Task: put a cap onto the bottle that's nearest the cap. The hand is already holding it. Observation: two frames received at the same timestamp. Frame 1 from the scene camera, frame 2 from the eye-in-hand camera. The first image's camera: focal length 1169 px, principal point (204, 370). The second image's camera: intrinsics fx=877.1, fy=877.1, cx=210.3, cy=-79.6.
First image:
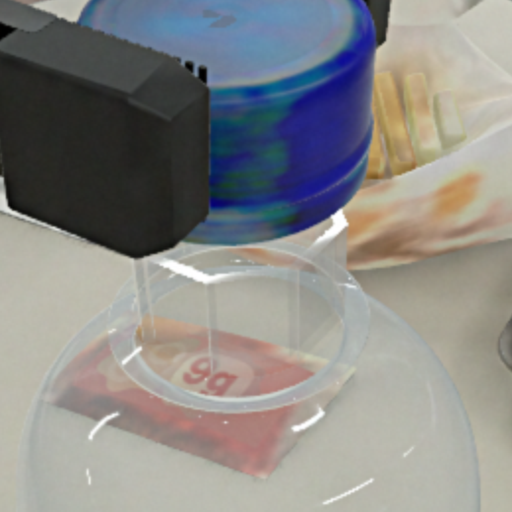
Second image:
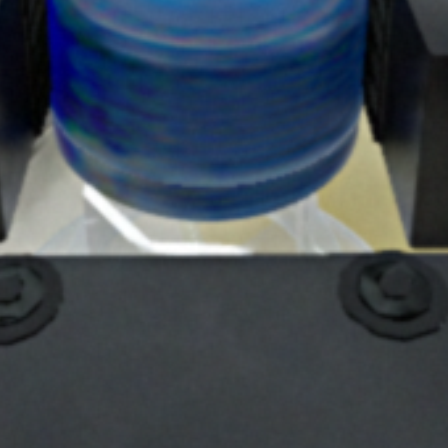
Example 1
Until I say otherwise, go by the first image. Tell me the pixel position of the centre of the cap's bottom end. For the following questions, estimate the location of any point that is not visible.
(225, 158)
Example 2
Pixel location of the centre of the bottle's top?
(233, 214)
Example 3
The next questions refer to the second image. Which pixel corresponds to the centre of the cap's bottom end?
(205, 113)
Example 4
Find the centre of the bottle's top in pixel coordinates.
(203, 164)
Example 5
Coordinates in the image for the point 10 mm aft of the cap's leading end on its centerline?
(207, 31)
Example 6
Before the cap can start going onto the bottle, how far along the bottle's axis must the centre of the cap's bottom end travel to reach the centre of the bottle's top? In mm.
7.5 mm
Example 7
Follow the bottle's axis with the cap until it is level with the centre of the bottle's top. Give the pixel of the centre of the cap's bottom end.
(206, 167)
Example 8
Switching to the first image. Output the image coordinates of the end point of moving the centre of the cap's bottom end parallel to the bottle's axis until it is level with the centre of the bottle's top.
(228, 214)
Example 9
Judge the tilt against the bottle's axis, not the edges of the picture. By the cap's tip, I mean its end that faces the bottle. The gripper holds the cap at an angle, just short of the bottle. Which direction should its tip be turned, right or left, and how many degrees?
Right, 2 degrees
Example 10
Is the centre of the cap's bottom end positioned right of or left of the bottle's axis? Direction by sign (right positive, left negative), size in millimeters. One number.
-0.6
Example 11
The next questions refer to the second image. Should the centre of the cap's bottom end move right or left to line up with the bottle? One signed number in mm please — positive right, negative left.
-0.3
